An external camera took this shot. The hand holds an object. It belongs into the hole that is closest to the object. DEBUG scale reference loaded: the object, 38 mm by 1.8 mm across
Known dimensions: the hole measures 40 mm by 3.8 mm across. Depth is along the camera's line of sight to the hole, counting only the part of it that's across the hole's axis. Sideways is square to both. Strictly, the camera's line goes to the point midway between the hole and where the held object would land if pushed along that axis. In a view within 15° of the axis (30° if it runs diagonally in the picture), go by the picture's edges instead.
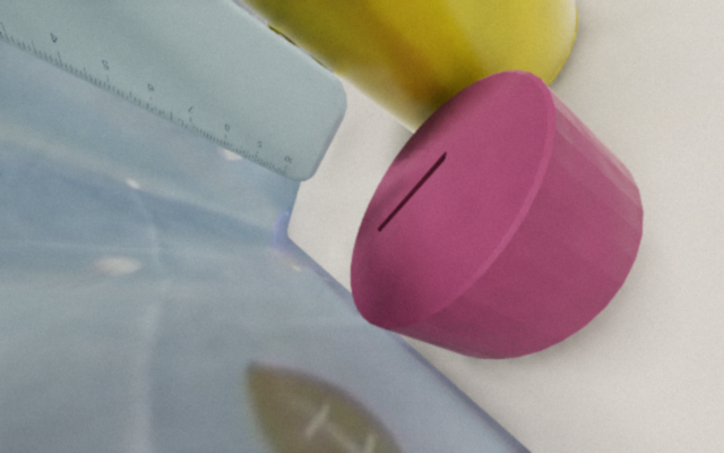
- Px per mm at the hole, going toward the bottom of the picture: 2.8
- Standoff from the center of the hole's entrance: 33.1 mm
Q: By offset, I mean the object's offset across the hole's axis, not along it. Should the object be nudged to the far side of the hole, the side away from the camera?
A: No
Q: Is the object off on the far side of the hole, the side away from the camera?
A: Yes
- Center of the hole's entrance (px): x=407, y=198
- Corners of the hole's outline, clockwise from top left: x=445, y=151, x=448, y=156, x=377, y=234, x=377, y=228
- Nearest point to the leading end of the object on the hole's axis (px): x=326, y=152
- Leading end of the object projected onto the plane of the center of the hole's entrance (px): x=406, y=193
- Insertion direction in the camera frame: [0.86, 0.42, 0.29]
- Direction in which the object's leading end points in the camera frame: [0.85, 0.39, 0.34]
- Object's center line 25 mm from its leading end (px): x=252, y=103
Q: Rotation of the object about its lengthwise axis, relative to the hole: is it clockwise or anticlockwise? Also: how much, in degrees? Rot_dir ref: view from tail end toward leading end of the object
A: Anticlockwise, 1°
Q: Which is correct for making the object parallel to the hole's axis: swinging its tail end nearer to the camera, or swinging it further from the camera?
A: Further
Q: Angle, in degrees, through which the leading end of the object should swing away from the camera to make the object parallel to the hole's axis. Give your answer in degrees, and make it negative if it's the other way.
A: -3
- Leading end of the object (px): x=328, y=147
